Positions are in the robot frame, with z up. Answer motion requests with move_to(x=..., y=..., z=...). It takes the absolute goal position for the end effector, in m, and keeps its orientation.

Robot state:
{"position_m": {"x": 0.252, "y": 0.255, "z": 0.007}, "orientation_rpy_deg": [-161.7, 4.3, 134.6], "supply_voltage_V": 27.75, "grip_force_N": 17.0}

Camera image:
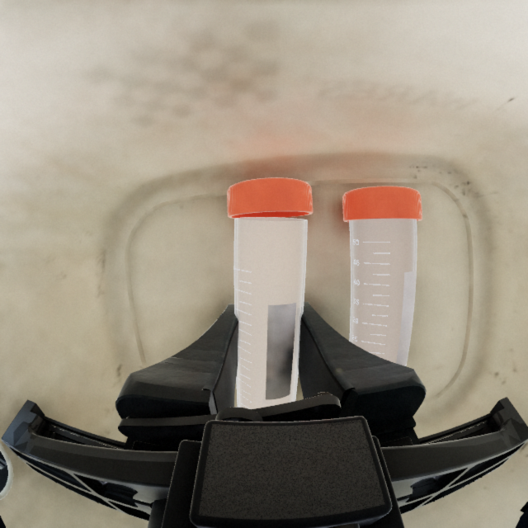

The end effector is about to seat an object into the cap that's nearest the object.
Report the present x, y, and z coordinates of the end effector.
{"x": 0.252, "y": 0.255, "z": 0.007}
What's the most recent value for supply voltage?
27.75 V
